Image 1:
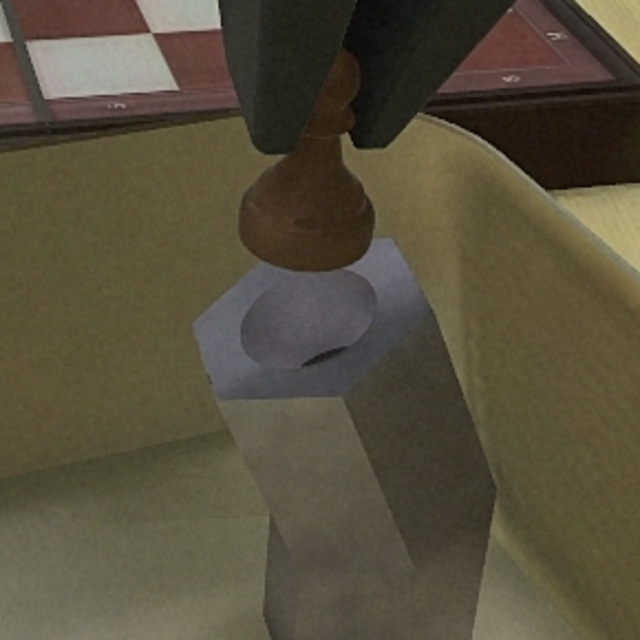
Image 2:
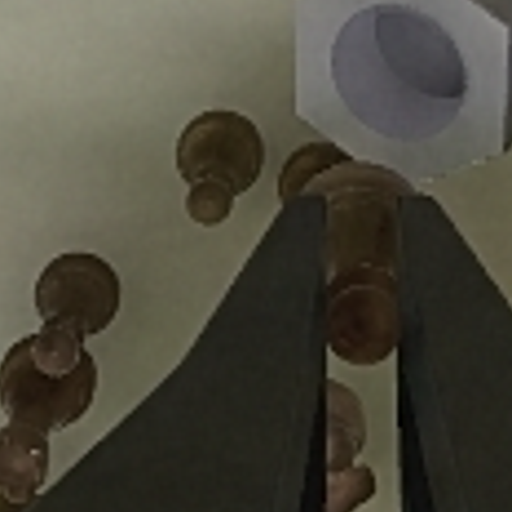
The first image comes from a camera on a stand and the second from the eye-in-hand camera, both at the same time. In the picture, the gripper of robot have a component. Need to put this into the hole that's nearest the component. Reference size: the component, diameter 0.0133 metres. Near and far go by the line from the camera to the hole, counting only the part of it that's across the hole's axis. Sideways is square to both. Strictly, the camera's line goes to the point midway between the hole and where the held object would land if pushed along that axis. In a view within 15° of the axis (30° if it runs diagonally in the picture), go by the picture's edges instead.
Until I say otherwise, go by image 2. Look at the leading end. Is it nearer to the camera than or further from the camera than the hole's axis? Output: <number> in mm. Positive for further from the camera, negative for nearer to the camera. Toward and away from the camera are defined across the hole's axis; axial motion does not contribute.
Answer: 5.1
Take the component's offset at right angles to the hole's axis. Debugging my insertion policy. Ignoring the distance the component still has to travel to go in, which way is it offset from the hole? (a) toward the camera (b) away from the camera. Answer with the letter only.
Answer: b
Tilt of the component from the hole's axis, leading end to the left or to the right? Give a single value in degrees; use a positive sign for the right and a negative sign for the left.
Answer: -19
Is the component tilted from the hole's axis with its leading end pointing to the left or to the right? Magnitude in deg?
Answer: 19° left
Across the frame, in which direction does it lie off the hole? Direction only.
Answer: right
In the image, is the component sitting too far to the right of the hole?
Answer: Yes
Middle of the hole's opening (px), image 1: [307, 316]
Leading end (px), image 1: [304, 236]
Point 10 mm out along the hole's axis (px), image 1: [278, 248]
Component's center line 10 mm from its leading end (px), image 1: [313, 147]
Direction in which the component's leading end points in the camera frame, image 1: [-0.06, 0.80, 0.60]
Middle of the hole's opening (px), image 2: [397, 72]
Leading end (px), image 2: [359, 220]
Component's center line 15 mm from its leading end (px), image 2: [359, 308]
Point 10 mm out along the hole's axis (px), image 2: [360, 109]
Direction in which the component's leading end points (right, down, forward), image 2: [0.01, -0.33, 0.94]
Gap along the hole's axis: 16.4 mm
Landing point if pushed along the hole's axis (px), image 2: [419, 150]
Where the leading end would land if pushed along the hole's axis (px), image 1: [352, 354]
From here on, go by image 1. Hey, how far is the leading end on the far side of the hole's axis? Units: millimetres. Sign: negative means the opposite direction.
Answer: -8.5
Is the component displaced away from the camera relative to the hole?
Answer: No
